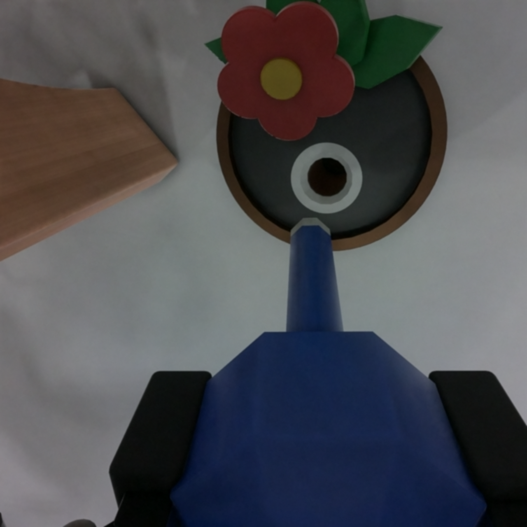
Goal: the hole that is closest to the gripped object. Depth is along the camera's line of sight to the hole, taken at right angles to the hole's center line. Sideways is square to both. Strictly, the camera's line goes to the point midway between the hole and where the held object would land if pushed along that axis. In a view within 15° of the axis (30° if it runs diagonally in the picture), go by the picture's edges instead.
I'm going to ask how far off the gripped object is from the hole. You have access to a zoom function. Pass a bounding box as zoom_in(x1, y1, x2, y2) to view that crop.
zoom_in(230, 130, 450, 350)
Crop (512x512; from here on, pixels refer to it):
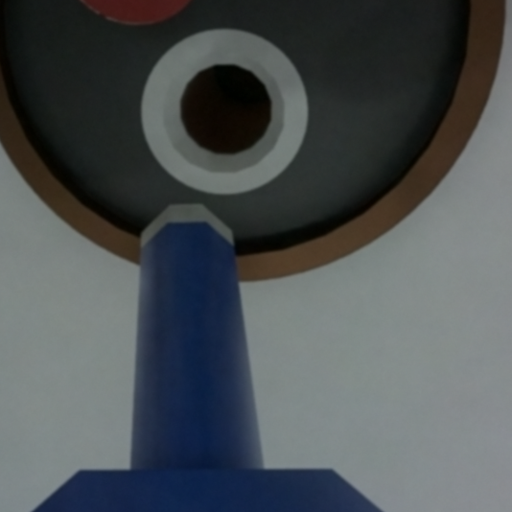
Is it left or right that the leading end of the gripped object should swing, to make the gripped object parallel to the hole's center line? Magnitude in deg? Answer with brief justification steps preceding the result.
Leading end at [186, 238]
30 mm back along its center line: [192, 374]
If it were straight, that would be at [132, 346]
The difference has a component of 65.6 px right
At about 11.17 px/mm, that's 65.6 / 11.17 = 5.9 mm
Its tail end leans asin(5.9 / 30) = 11° that way, so its leading end points left
So: right, 11°
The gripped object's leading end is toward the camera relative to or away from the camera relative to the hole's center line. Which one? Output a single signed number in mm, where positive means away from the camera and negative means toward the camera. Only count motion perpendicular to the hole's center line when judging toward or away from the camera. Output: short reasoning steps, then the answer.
Leading end at [186, 238], hole at [222, 114]
Gap along the axis ≈ 25.3 mm
Pushed straight in, it lands at [216, 177]
Its miss has a component of 59.8 px away from the camera
Scale that way ≈ 7.3 px/mm
Offset = 59.8 / 7.3 = 8.2 mm
So: 8.2
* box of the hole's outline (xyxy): [167, 56, 280, 168]
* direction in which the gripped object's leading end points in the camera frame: [0.07, -0.47, 0.88]
